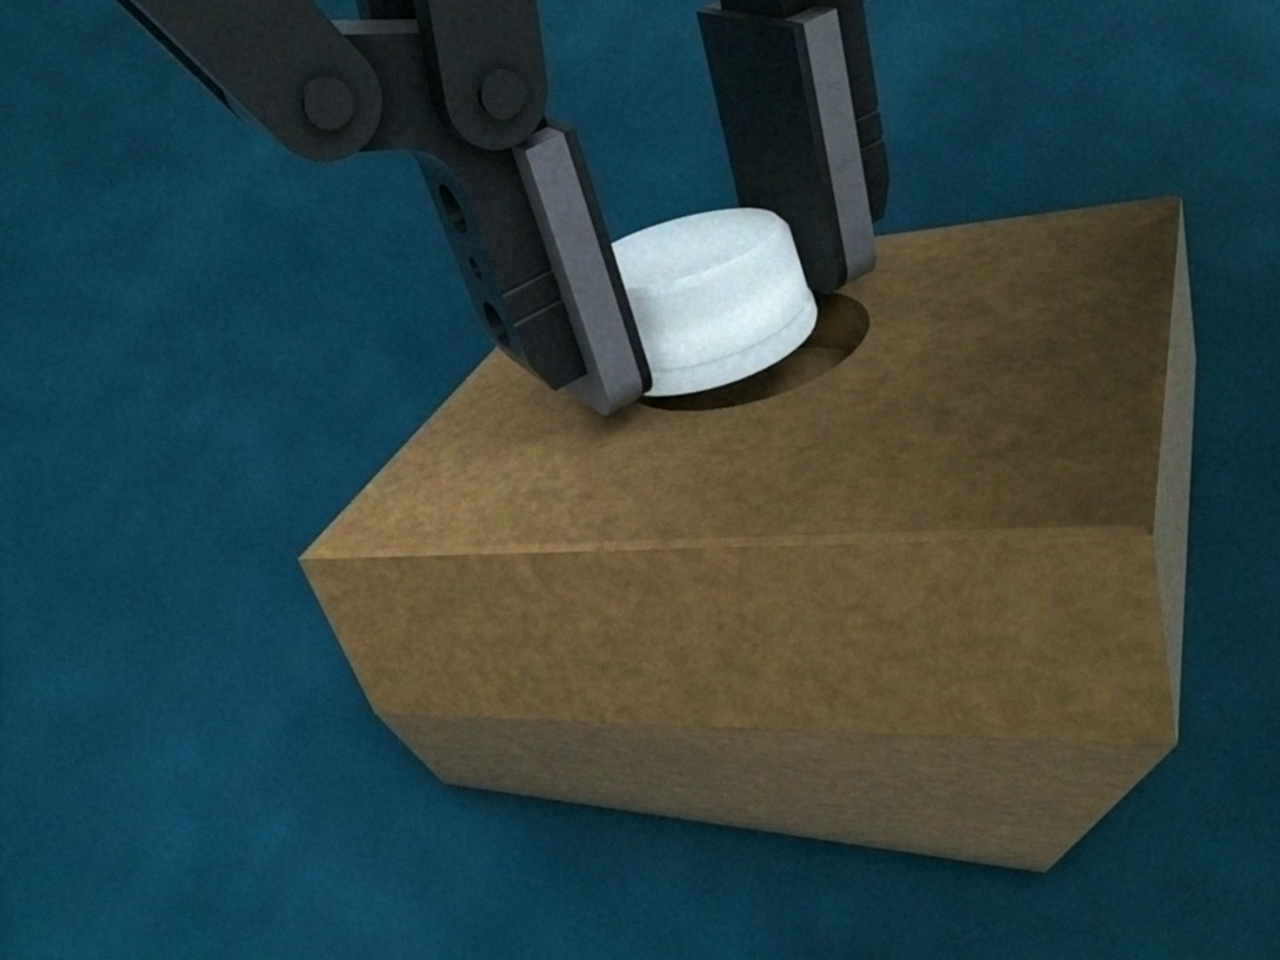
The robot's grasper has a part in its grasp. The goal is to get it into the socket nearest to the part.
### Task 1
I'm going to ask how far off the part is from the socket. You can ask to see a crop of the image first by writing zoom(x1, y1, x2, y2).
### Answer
zoom(440, 40, 1020, 620)
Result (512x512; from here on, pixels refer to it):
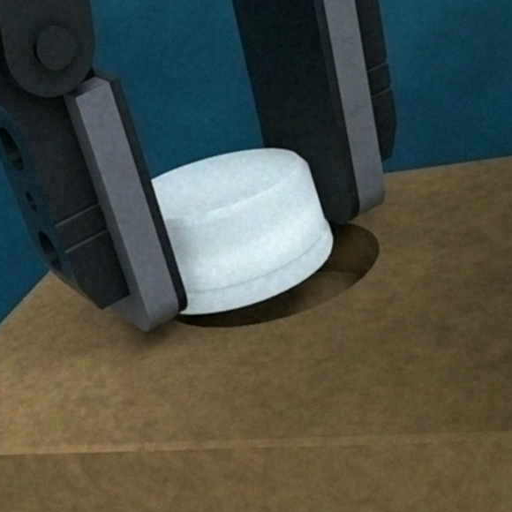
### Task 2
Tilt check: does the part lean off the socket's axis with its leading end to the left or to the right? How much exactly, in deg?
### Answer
Right, 1°
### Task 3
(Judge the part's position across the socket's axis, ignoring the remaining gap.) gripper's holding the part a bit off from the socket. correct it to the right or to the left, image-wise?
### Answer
to the right
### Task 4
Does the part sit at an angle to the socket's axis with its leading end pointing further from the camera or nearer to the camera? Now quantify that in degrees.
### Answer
0°
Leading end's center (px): (239, 269)
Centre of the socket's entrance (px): (267, 270)
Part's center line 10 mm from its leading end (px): (221, 212)
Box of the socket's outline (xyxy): [161, 220, 379, 327]
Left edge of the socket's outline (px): (160, 301)
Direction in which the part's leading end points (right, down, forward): [0.30, 0.83, 0.47]
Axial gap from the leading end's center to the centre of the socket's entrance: 0.0015 m
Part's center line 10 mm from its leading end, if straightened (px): (222, 212)
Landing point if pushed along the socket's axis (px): (241, 277)
